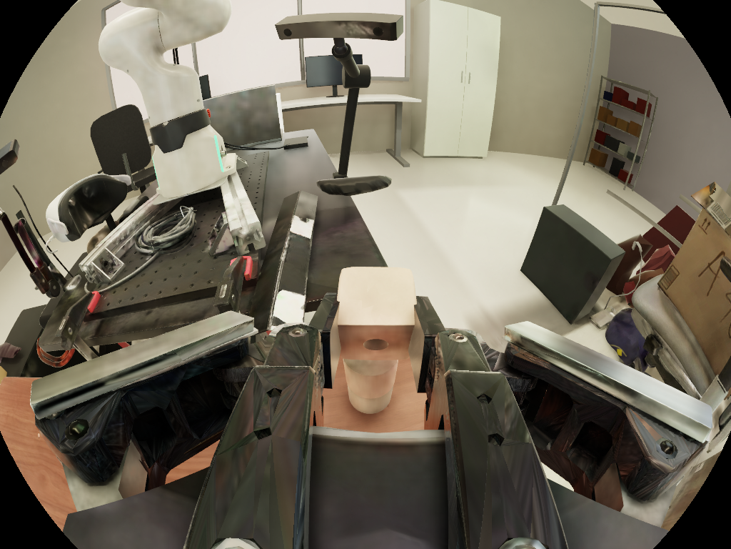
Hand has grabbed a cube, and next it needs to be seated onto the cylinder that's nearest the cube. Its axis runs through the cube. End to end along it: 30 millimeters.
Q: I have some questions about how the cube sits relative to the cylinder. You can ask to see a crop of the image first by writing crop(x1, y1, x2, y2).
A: crop(310, 270, 470, 430)
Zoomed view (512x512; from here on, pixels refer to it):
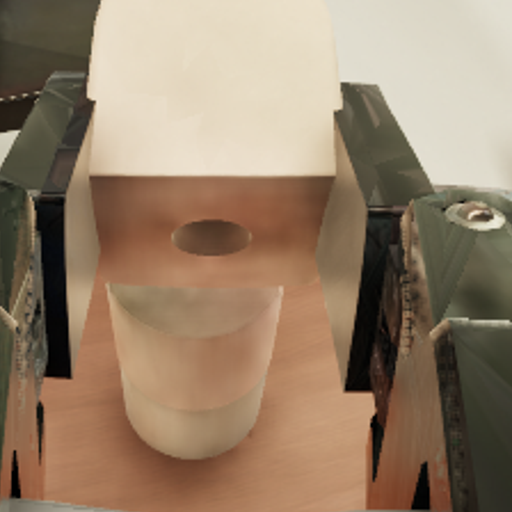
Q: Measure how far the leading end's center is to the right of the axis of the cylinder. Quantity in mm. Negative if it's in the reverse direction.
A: 2.0
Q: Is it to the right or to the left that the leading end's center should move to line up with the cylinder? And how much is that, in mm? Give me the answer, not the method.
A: 2.0 mm left
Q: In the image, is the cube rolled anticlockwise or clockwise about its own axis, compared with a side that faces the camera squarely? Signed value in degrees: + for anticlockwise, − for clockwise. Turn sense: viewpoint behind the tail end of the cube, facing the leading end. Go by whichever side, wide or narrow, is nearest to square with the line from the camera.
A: 2
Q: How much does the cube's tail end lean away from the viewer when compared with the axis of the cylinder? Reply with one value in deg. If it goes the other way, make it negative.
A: -7
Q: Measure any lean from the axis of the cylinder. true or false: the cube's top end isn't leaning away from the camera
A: true
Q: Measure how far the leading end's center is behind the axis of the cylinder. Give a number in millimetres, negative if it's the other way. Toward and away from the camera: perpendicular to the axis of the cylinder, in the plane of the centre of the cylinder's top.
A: 0.3
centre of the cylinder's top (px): (195, 256)
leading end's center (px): (209, 201)
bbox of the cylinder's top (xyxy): [102, 185, 287, 338]
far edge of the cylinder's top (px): (196, 184)
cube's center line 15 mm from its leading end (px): (212, 144)
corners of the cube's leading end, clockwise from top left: (113, 120), (306, 123), (317, 288), (99, 286)
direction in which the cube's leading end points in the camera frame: [0.01, 0.67, 0.75]
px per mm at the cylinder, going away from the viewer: 5.3
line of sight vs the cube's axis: 30°
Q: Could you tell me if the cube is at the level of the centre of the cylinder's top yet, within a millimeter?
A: no
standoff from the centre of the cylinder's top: 14.4 mm
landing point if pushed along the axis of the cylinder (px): (208, 255)
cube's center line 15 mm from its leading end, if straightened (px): (211, 132)
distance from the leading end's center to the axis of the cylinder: 2.1 mm
